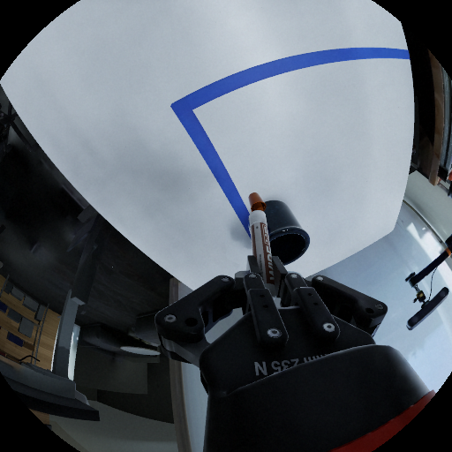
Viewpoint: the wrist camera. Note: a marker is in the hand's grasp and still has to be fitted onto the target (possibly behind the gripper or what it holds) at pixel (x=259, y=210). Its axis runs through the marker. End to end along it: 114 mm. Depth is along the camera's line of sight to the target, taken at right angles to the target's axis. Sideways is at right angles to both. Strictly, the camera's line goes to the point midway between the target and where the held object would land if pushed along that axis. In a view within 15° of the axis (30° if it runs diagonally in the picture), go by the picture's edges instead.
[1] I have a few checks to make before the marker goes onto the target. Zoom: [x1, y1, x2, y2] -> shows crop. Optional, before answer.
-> [200, 160, 300, 260]
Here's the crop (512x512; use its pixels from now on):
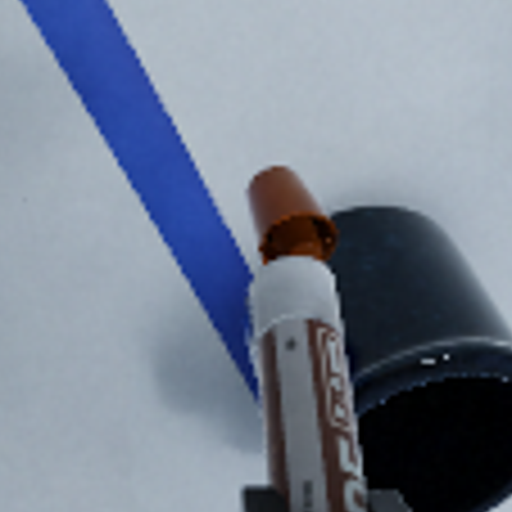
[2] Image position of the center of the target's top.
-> x=305, y=259
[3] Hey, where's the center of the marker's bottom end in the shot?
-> x=292, y=284
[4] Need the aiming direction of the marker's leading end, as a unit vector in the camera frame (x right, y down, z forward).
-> [0.02, -0.77, 0.64]
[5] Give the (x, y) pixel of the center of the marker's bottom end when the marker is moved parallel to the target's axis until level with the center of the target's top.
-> x=276, y=247
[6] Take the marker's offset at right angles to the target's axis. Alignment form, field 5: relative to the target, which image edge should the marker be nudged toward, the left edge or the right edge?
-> Right edge
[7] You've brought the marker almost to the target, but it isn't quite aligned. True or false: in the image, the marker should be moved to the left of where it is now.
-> False
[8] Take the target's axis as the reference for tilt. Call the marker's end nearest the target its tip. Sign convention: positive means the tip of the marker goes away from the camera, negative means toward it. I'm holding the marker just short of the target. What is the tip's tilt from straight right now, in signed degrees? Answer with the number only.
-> -4
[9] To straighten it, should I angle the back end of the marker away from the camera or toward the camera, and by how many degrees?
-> Toward the camera, 4 degrees
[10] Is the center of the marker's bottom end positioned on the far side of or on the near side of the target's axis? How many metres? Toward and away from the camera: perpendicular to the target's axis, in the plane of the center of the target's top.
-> 0.0066 m to the near side
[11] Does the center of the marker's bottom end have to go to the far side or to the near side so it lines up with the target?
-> far side
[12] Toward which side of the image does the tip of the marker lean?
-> Right
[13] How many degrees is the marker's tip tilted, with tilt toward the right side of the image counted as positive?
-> 11°
